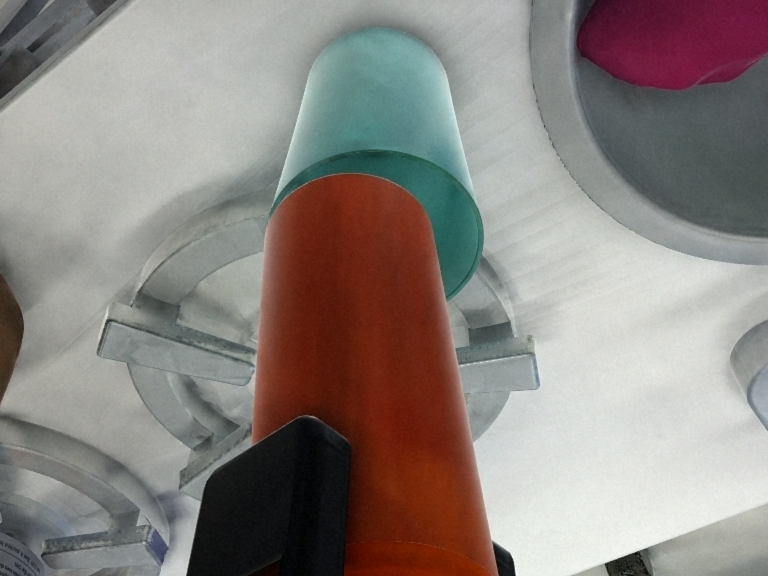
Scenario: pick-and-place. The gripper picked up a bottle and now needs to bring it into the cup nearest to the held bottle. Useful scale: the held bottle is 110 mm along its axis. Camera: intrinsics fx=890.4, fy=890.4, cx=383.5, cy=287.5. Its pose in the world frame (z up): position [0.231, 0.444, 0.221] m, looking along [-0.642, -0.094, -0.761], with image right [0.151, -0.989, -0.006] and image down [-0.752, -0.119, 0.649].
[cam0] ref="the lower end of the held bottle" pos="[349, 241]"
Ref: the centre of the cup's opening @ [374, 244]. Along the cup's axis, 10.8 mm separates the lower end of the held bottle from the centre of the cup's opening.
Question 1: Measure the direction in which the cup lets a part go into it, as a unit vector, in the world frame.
[0.00, 0.00, -1.00]
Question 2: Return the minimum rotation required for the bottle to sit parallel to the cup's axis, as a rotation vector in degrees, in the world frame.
[-4, -1, 0]
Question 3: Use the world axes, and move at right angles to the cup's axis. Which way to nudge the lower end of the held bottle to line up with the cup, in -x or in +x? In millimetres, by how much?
8.2 mm -x
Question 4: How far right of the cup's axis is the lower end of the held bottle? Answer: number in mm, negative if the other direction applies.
-5.4
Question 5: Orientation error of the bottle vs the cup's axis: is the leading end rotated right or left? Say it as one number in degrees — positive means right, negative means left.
-4
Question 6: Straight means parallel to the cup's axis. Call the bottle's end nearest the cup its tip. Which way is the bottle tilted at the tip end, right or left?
Left
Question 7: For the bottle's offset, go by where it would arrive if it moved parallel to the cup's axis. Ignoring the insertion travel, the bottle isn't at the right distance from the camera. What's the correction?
Move it farther from the camera.
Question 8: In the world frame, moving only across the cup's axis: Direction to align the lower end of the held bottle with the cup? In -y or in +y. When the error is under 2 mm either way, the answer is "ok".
-y
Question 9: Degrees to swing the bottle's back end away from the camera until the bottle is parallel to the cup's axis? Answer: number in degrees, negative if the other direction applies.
1
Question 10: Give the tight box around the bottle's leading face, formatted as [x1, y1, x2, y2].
[264, 169, 432, 304]
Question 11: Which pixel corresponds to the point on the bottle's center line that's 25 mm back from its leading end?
[354, 325]
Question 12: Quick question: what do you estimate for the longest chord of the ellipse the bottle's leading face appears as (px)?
168
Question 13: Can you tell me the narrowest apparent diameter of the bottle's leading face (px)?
133
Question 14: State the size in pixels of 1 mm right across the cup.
4.6
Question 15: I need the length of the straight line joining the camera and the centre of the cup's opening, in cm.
19.3 cm
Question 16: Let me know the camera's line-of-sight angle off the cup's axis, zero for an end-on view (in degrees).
38
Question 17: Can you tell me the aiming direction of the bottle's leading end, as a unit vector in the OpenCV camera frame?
[-0.07, -0.64, 0.76]
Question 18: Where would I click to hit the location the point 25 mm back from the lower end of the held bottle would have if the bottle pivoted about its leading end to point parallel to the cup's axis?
[344, 325]
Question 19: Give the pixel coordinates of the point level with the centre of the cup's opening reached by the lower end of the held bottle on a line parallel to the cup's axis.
[350, 209]
